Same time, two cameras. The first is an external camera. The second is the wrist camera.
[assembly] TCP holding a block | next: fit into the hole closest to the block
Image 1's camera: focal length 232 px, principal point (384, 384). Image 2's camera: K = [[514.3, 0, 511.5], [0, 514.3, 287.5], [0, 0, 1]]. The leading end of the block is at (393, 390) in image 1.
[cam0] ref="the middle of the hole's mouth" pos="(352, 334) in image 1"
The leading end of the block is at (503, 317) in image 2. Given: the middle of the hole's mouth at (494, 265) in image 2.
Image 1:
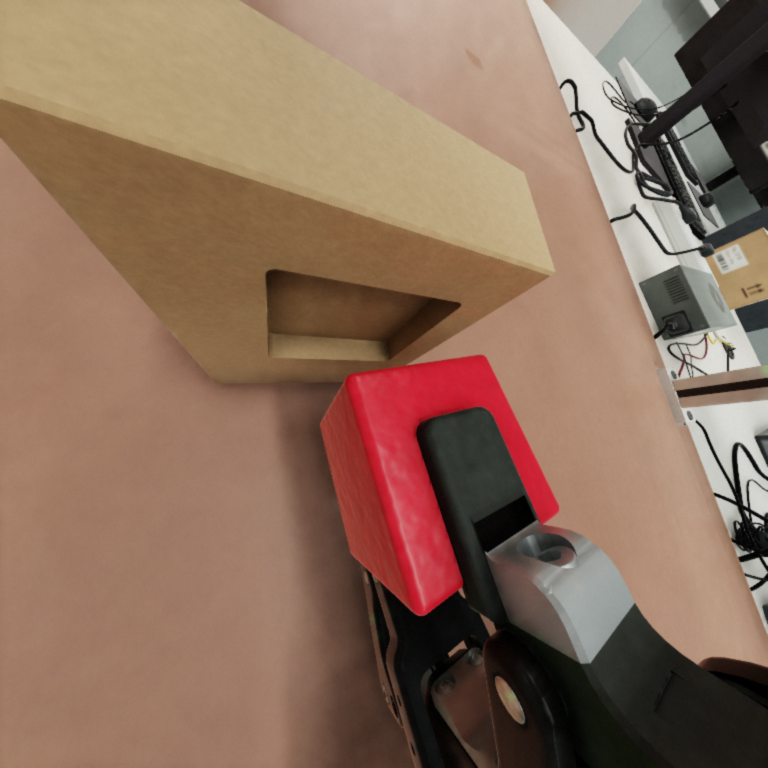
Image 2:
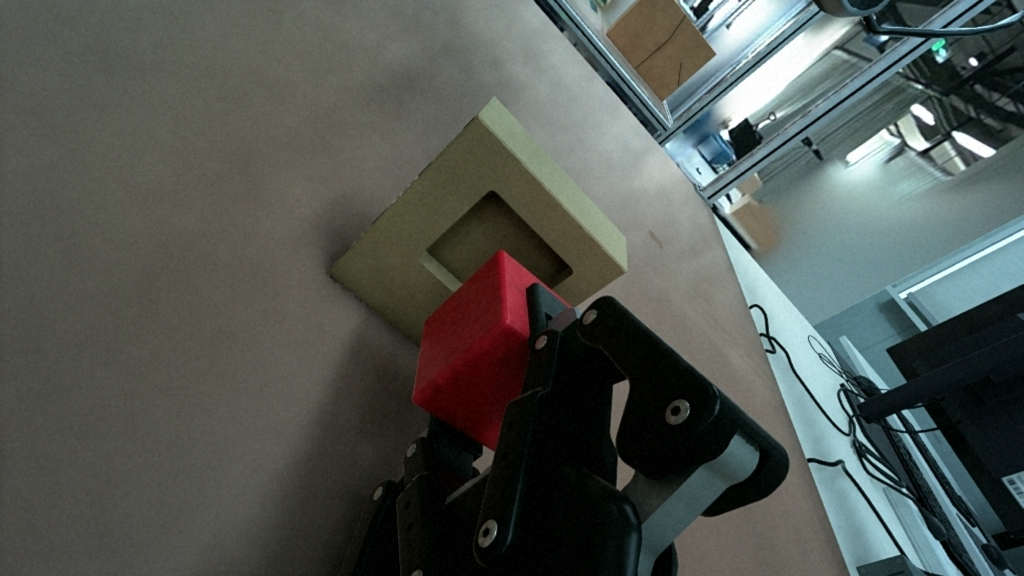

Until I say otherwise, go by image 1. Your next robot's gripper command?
Swing the block's rear end 11 degrees left and 5 degrees away from the camera, pivoting on its leading end. Move the block 11.9 mm left and 10.9 mm toward the camera. Then push it straight in.
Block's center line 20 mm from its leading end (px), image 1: (411, 443)
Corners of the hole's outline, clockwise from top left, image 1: (264, 267), (464, 303), (387, 361), (268, 357)
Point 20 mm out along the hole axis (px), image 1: (358, 392)
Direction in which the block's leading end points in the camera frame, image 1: [-0.31, -0.91, 0.28]
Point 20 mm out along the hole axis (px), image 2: (484, 288)
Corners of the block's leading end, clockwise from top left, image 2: (423, 320), (500, 246), (582, 313), (505, 376)
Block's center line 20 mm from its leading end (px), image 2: (504, 346)
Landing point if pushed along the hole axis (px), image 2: (510, 293)
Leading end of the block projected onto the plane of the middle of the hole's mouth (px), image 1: (387, 343)
